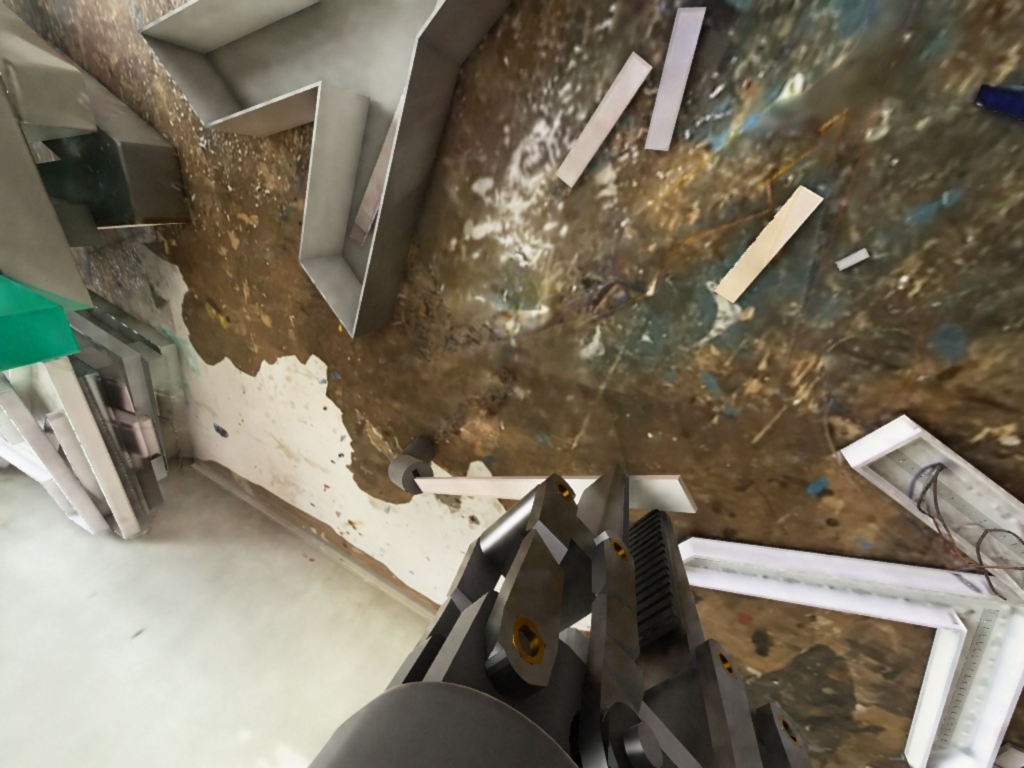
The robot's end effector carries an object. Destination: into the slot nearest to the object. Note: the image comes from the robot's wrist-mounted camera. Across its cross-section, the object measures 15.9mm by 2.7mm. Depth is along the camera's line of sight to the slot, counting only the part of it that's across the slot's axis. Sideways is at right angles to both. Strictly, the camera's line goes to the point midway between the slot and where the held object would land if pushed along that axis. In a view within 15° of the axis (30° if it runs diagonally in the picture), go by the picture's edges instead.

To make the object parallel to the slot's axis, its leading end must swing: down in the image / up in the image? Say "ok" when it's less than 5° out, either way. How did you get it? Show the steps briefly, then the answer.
Leading end at (419, 484)
50 mm back along its center line: (442, 485)
If it were straight, that would be at (439, 496)
The difference has a component of 11.0 px up in the image
At about 1.25 px/mm, that's 11.0 / 1.25 = 8.8 mm
Its back end leans asin(8.8 / 50) = 10° that way, so its leading end points down in the image
So: up
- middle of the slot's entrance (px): (418, 478)
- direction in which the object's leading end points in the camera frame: [-0.58, 0.20, 0.79]
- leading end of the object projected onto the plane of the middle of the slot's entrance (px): (415, 482)
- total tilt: 11°
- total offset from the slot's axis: 4.6 mm
